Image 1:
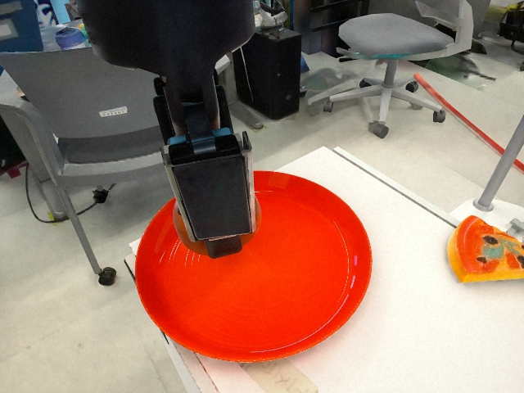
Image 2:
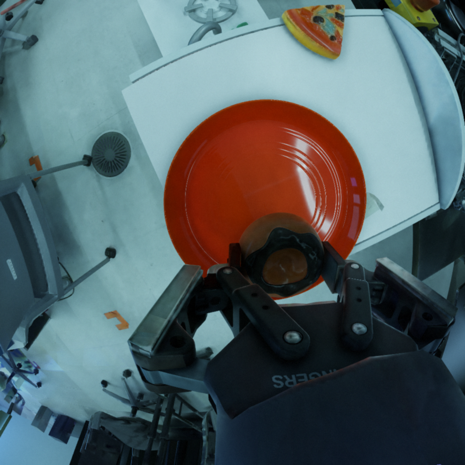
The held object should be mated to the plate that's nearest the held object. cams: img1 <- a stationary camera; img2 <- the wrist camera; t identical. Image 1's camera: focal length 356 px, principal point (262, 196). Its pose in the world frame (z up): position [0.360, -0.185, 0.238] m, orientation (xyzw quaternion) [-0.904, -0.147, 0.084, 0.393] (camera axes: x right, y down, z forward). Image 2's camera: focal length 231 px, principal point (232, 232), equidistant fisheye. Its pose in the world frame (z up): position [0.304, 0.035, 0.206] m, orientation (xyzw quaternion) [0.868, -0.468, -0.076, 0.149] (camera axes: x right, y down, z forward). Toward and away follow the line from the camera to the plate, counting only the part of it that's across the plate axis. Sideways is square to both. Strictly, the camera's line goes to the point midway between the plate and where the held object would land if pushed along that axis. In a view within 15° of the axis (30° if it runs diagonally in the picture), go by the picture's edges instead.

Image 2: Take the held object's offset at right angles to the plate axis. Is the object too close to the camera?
No.
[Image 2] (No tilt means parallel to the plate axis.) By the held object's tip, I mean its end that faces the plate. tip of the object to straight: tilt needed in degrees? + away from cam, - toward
+4°
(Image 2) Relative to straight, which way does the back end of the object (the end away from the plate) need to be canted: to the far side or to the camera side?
Camera side
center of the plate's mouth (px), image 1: (254, 244)
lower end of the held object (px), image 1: (219, 222)
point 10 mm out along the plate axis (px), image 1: (253, 235)
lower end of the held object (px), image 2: (278, 250)
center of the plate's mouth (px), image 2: (272, 208)
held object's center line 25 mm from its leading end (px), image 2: (285, 269)
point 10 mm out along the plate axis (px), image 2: (275, 211)
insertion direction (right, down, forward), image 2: [-0.01, -0.33, 0.94]
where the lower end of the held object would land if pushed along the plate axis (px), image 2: (271, 235)
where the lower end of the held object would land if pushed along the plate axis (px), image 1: (224, 250)
